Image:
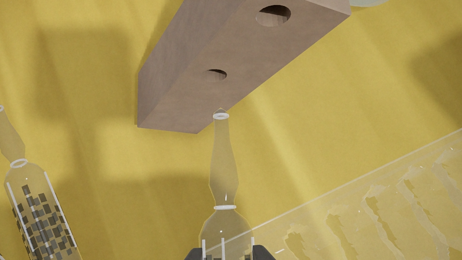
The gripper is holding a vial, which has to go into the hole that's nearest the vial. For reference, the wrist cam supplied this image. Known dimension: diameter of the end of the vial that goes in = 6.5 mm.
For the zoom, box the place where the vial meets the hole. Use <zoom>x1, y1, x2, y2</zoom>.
<zoom>130, 40, 320, 230</zoom>
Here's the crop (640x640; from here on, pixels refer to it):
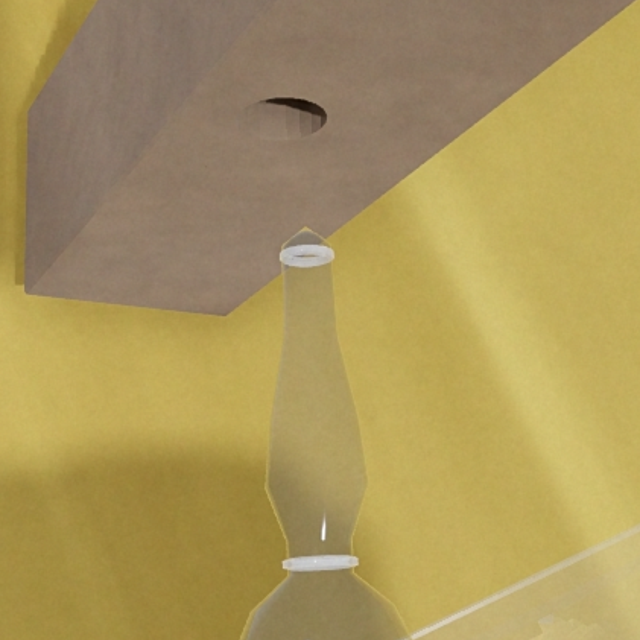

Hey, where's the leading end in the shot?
[305, 226]

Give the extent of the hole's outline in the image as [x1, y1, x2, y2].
[235, 97, 326, 140]

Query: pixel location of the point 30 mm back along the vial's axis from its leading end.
[319, 540]

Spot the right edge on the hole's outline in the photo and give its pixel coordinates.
[327, 117]

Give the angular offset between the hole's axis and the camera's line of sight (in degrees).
62°

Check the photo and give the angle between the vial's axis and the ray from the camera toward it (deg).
71°

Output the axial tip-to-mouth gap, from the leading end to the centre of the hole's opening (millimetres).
9.7 mm

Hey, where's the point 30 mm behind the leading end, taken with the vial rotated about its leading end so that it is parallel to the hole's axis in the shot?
[324, 537]

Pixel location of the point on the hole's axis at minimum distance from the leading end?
[286, 212]

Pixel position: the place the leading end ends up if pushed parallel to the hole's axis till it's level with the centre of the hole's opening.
[300, 136]

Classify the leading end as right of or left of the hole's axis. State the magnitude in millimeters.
right, 1.7 mm

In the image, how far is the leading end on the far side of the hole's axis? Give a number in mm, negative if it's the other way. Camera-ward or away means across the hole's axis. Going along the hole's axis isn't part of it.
3.6

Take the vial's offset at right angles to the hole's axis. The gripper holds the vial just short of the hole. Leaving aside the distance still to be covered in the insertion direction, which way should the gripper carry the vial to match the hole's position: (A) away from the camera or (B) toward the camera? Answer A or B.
B

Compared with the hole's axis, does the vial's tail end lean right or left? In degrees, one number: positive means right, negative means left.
-1

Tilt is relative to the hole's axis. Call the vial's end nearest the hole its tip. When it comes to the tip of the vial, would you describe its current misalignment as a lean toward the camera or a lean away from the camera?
Toward
